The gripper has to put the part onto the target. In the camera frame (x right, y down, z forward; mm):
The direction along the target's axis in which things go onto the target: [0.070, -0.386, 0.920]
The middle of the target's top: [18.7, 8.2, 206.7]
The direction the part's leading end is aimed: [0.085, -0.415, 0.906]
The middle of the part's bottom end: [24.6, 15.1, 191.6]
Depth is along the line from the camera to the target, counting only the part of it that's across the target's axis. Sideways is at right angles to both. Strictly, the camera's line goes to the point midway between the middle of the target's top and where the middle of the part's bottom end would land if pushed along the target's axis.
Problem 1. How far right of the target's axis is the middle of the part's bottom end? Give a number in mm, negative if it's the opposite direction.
+7.0
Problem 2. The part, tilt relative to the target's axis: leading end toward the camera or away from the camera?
Toward
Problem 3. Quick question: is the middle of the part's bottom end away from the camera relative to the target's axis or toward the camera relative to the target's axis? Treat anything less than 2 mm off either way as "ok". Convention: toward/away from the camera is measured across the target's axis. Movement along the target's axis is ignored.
ok
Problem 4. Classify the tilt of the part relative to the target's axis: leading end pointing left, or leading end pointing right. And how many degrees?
1 degree right
